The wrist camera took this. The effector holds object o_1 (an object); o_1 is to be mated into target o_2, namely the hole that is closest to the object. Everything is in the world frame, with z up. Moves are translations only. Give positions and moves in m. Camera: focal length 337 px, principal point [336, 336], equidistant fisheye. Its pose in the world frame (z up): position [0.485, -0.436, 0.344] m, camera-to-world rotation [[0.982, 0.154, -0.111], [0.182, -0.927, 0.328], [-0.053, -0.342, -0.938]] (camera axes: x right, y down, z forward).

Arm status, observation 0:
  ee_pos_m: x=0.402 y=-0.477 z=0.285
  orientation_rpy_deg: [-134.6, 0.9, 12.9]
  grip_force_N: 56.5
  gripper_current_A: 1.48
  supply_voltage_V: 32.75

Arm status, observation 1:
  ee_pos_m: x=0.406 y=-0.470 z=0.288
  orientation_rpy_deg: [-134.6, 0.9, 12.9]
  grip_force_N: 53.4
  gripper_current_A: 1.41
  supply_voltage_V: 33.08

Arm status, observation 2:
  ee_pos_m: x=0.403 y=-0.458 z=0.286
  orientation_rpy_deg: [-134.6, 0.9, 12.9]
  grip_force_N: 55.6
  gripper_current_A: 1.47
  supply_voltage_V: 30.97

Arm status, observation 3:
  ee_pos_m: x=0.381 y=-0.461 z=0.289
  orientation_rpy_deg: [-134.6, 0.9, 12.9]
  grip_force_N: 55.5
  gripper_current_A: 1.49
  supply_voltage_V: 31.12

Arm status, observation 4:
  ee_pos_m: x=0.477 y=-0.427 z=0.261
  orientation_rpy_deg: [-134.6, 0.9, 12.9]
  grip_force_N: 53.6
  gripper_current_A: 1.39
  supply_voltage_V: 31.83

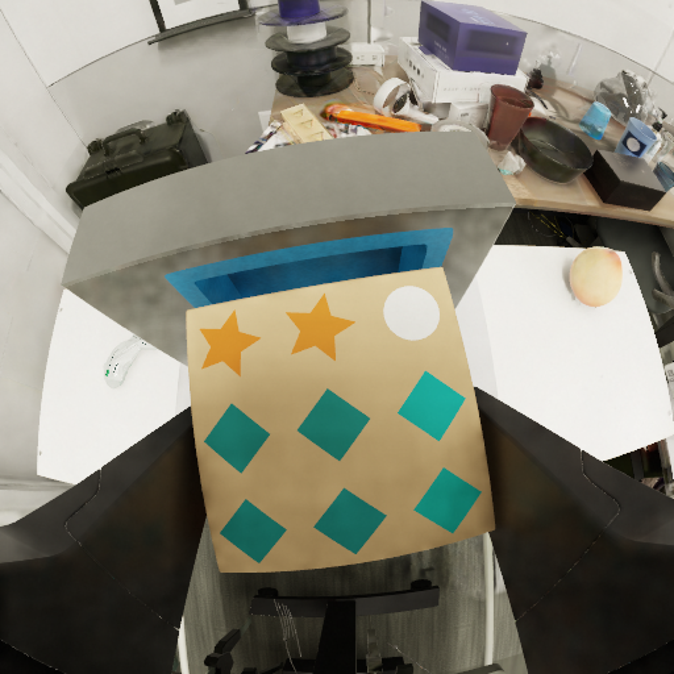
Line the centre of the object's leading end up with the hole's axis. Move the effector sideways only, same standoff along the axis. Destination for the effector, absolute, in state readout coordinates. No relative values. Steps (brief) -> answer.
Now at x=0.477 y=-0.427 z=0.261
Move by x=0.000 y=0.000 z=-0.007
x: 0.477 + 0.000 = 0.477
y: -0.427 + 0.000 = -0.427
z: 0.261 - 0.007 = 0.254
Answer: x=0.477 y=-0.427 z=0.254
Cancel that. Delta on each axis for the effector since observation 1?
x=0.071 y=0.043 z=-0.027
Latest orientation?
[-134.6, 0.9, 12.9]
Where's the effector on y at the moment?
-0.427
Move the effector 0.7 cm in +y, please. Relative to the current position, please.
x=0.000 y=0.007 z=0.000
